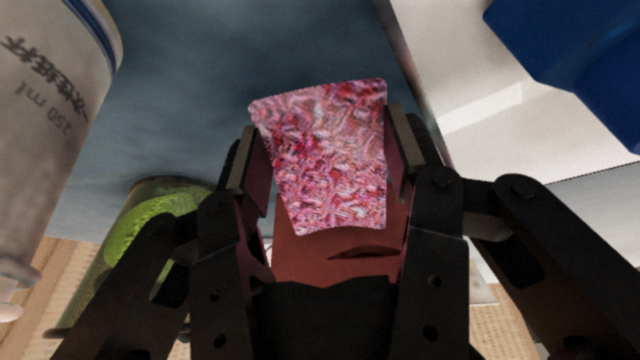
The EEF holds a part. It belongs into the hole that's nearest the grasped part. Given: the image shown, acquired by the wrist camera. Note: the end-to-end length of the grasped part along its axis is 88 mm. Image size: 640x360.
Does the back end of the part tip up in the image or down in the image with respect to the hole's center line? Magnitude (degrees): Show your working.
Leading end at (340, 229)
50 mm back along its center line: (328, 165)
If it were straight, that would be at (333, 193)
The difference has a component of 31.2 px up in the image
At about 1.8 px/mm, that's 31.2 / 1.8 = 17.3 mm
Its back end leans asin(17.3 / 50) = 20° that way, so its leading end points down in the image
So: up, 20°
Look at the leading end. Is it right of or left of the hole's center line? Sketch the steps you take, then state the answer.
Leading end at (340, 229), hole at (367, 251)
Gap along the axis ≈ 27.2 mm
Pushed straight in, it lands at (342, 241)
Its miss has a component of 23.9 px left
Scale that way ≈ 1.39 px/mm
Offset = 23.9 / 1.39 = 17.2 mm
So: left
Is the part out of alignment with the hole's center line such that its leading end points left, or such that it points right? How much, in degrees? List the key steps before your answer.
Leading end at (340, 229)
50 mm back along its center line: (328, 165)
If it were straight, that would be at (333, 193)
The difference has a component of 4.7 px left
At about 2.11 px/mm, that's 4.7 / 2.11 = 2.2 mm
Its back end leans asin(2.2 / 50) = 3° that way, so its leading end points right
So: right, 3°
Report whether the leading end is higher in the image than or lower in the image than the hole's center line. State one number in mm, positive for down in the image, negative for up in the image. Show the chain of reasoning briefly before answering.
Leading end at (340, 229), hole at (367, 251)
Gap along the axis ≈ 27.2 mm
Pushed straight in, it lands at (342, 241)
Its miss has a component of 10.3 px up in the image
Scale that way ≈ 1.4 px/mm
Offset = 10.3 / 1.4 = 7.4 mm
So: -7.4
